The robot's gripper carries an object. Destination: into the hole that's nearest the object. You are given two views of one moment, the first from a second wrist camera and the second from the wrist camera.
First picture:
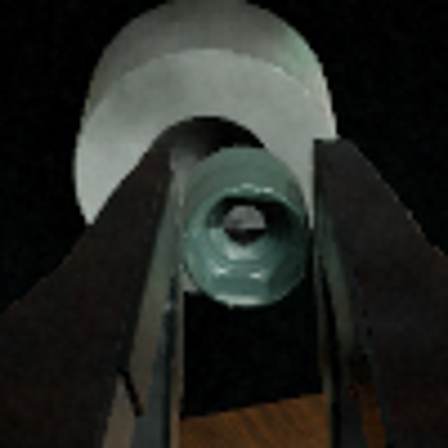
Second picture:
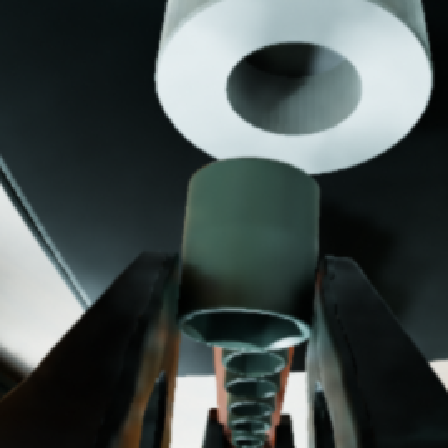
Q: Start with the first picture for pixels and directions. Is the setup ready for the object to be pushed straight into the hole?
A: No. Swing the object's tail end 9° further from the camera, pivoting on its leading end. Shift the object 4.6 mm to the left and 2.3 mm further from the camera. Then guide it straight in.
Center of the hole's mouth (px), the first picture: [207, 177]
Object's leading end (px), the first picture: [242, 205]
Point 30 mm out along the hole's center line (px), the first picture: [205, 276]
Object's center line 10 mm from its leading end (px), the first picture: [244, 226]
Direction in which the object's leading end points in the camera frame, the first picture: [-0.06, -0.04, 1.00]
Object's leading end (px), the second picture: [254, 186]
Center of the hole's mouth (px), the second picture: [294, 91]
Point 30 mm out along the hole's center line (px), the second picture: [291, 287]
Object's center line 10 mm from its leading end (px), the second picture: [249, 259]
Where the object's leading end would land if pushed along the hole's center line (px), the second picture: [258, 101]
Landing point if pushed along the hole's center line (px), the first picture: [240, 161]
